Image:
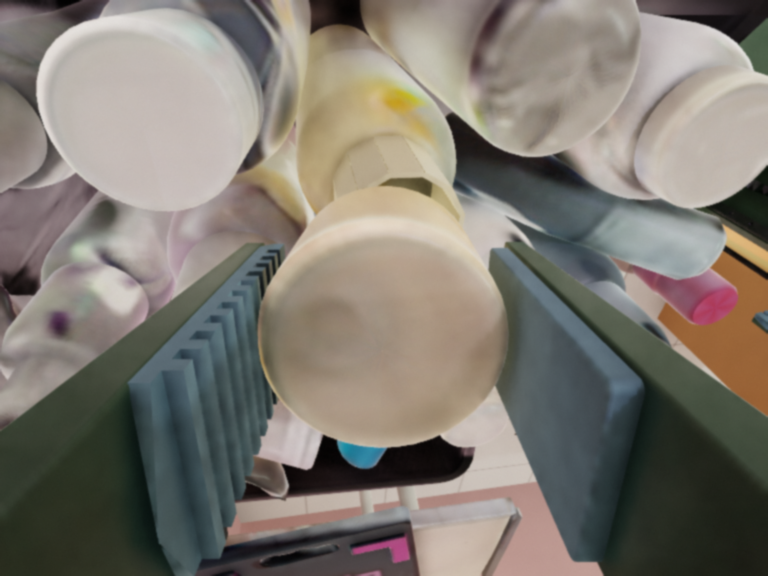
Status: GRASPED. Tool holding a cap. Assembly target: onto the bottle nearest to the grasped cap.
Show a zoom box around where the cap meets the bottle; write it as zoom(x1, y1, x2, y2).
zoom(180, 80, 590, 490)
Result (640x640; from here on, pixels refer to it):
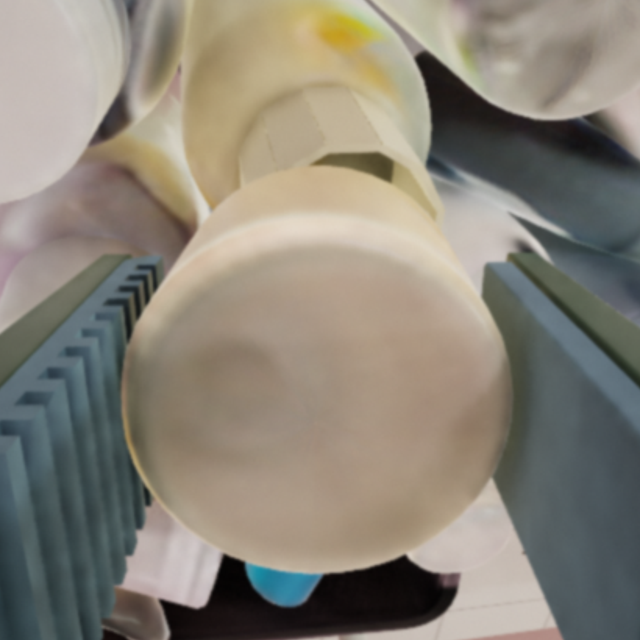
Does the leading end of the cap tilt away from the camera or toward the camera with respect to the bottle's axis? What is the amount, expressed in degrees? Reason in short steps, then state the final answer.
Leading end at (319, 308)
30 mm back along its center line: (321, 411)
If it were straight, that would be at (365, 470)
The difference has a component of 59.9 px toward the camera
At about 6.71 px/mm, that's 59.9 / 6.71 = 8.9 mm
Its tail end leans asin(8.9 / 30) = 17° that way, so its leading end points away from the camera
So: Away, 17 degrees
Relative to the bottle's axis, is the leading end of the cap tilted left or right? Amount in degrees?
Right, 4 degrees
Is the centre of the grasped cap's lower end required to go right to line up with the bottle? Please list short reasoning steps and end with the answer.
Leading end at (319, 308), bottle at (348, 237)
Gap along the axis ≈ 22.4 mm
Pushed straight on, it lands at (297, 231)
Its miss has a component of 45.9 px left
Scale that way ≈ 5.94 px/mm
Offset = 45.9 / 5.94 = 7.7 mm
So: Yes
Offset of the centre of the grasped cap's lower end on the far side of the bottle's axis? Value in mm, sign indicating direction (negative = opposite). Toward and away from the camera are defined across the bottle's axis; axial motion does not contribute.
-4.4
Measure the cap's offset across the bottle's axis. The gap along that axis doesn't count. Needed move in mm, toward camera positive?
-4.4 mm
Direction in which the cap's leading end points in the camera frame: [-0.01, -0.36, 0.93]
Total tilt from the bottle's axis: 18 degrees
